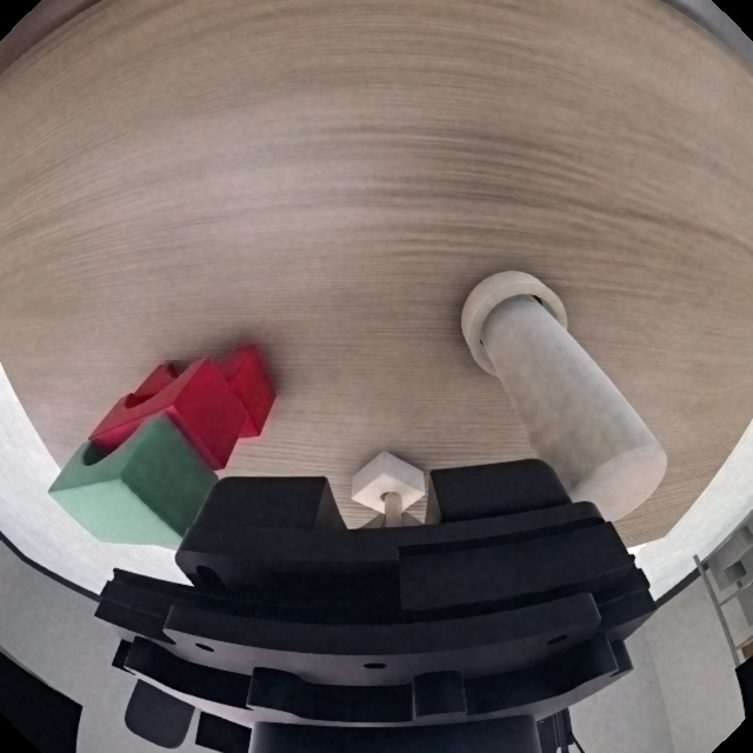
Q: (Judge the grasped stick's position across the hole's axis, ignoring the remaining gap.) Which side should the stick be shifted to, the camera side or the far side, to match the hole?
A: The far side, 5.6 mm.
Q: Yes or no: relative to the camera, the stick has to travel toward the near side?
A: No
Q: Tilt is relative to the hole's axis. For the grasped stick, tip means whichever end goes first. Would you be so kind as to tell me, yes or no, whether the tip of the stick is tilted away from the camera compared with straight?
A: Yes
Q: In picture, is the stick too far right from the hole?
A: Yes
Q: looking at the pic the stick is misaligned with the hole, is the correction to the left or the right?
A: to the left
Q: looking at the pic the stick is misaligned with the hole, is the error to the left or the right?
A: to the right
